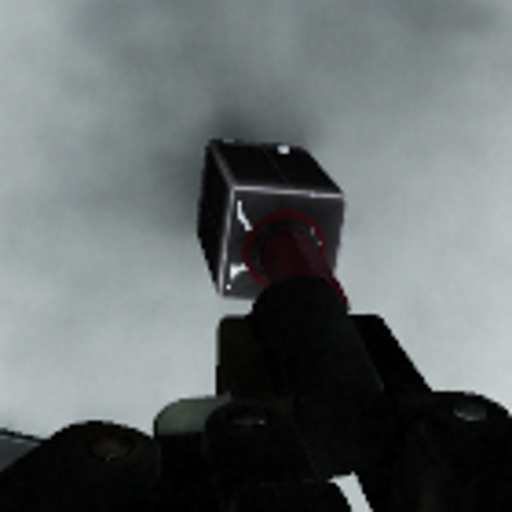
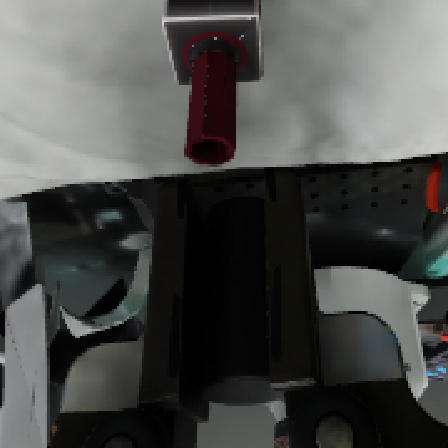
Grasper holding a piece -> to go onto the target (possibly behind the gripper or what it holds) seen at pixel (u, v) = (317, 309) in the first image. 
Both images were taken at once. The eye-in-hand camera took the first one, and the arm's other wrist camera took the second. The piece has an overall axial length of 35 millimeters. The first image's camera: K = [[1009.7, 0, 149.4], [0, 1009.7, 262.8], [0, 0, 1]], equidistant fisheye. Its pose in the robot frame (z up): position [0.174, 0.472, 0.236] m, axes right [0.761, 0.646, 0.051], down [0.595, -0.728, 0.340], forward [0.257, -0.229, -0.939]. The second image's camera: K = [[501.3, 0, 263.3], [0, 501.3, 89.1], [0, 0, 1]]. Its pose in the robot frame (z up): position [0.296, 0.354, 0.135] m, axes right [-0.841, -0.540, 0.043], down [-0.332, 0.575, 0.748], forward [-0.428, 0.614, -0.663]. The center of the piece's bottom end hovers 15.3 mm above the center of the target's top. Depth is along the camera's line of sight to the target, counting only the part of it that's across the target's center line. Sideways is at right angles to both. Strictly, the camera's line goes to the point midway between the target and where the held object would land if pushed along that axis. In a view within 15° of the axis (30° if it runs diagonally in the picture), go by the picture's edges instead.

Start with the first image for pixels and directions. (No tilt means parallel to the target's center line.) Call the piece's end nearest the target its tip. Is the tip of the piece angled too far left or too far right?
Too far right
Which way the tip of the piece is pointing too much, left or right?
It points too much to the right.
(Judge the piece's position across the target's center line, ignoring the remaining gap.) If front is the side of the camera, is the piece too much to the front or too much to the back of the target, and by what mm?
Too much to the front, 7.4 mm.
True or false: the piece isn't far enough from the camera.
True
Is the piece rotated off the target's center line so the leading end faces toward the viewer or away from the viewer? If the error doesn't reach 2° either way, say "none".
Toward
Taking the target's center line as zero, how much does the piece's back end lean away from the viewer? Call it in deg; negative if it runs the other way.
+3
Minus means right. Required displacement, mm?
-4.0 mm
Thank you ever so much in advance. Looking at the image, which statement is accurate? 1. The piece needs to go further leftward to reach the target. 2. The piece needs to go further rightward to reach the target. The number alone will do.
2
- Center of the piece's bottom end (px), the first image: x=296, y=319
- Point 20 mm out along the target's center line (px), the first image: x=341, y=355
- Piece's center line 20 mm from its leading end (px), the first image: x=319, y=378
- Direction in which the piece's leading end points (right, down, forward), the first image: [-0.04, -0.40, 0.92]
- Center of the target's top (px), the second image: x=209, y=151
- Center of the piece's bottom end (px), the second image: x=243, y=216
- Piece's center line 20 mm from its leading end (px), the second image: x=244, y=306
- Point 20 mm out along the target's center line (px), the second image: x=207, y=230
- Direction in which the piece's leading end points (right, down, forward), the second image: [-0.04, -0.70, 0.71]
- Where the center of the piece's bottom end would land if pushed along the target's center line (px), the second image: x=242, y=159
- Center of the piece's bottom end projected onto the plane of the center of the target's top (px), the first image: x=281, y=287
